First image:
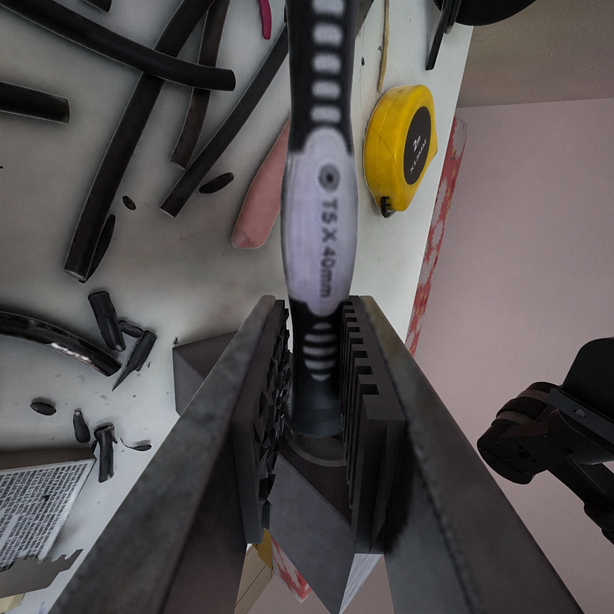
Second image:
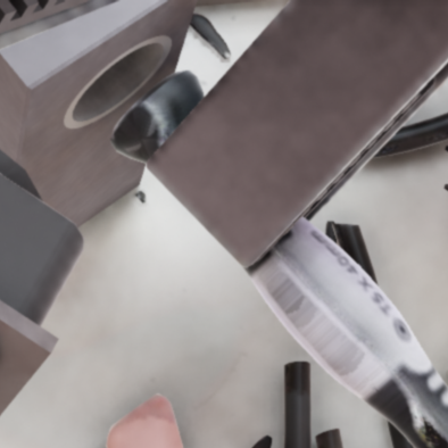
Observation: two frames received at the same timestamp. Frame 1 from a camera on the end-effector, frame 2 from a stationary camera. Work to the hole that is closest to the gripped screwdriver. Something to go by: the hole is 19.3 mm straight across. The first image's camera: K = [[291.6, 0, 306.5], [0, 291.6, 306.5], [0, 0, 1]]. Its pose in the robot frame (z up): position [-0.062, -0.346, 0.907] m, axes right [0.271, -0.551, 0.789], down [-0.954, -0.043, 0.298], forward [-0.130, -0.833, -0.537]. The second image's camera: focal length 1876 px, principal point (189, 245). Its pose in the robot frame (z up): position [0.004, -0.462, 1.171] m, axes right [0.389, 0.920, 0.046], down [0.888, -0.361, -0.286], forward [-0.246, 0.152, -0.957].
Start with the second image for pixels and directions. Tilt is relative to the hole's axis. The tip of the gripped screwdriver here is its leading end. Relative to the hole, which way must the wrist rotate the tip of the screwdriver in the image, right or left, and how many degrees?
Right, 3 degrees

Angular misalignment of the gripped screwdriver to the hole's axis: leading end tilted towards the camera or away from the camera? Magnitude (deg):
Towards, 6°

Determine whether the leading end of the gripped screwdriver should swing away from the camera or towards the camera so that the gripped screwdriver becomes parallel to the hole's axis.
Away

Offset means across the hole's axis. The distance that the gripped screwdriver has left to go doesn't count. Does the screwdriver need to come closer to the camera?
Yes.

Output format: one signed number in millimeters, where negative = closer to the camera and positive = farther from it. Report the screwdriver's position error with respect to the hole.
2.8

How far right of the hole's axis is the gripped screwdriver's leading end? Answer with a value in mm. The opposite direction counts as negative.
1.4

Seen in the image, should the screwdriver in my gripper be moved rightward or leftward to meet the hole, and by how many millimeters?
Leftward, 1.4 mm
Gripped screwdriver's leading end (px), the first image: (316, 415)
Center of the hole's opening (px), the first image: (326, 429)
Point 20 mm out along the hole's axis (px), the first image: (337, 366)
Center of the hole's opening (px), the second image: (118, 82)
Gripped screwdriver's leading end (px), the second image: (145, 101)
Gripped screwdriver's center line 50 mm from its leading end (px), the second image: (348, 321)
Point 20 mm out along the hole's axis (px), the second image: (193, 172)
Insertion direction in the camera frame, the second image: [-0.62, -0.76, 0.20]
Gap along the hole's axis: 4.7 mm
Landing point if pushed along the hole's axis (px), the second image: (127, 80)
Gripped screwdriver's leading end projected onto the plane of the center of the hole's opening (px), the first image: (314, 429)

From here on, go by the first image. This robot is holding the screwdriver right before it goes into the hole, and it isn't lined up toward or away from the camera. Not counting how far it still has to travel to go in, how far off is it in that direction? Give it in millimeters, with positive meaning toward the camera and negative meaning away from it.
+0.7 mm

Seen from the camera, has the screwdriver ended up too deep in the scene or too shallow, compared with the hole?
Too shallow

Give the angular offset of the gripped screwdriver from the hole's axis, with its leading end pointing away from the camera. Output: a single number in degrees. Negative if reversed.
1
